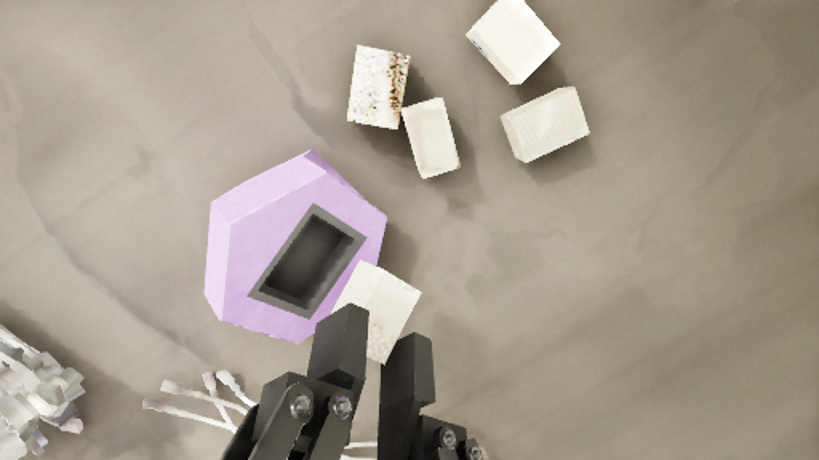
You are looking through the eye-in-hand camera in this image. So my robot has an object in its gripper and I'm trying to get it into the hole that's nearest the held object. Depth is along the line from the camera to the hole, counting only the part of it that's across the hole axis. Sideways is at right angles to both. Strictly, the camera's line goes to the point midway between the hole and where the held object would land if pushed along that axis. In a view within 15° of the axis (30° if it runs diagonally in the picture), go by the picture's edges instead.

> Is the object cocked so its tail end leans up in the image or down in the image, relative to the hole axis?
up

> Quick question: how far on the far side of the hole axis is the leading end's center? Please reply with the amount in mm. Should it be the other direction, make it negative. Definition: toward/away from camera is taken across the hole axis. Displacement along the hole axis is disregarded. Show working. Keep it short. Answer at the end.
Leading end at [360, 304], hole at [311, 264]
Gap along the axis ≈ 16.8 mm
Pushed straight in, it lands at [334, 279]
Its miss has a component of 26.9 px away from the camera
Scale that way ≈ 2.26 px/mm
Offset = 26.9 / 2.26 = 11.9 mm
Answer: 11.9

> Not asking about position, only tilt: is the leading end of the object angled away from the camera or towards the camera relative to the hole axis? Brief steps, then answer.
Leading end at [360, 304]
10 mm back along its center line: [377, 314]
If it were straight, that would be at [378, 321]
The difference has a component of 4.9 px towards the camera
At about 2.13 px/mm, that's 4.9 / 2.13 = 2.3 mm
Its tail end leans asin(2.3 / 10) = 13° that way, so its leading end points away from the camera
Answer: away

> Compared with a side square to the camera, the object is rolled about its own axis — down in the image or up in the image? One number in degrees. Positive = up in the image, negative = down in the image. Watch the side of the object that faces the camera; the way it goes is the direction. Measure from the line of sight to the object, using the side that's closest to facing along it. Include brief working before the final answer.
Across its leading end, its midline runs from [342, 339] to [378, 271]
Square to the camera, that would run from [341, 338] to [379, 271]
So it's rolled about 2° down in the image
Answer: -2

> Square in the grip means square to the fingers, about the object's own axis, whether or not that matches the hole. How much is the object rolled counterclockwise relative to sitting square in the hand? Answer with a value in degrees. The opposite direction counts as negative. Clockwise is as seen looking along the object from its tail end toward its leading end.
-1

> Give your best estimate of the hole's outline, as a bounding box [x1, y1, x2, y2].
[257, 213, 358, 311]

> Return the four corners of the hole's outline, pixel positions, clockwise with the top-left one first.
[312, 213], [358, 241], [310, 311], [257, 290]

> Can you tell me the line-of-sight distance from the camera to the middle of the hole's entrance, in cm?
14.6 cm
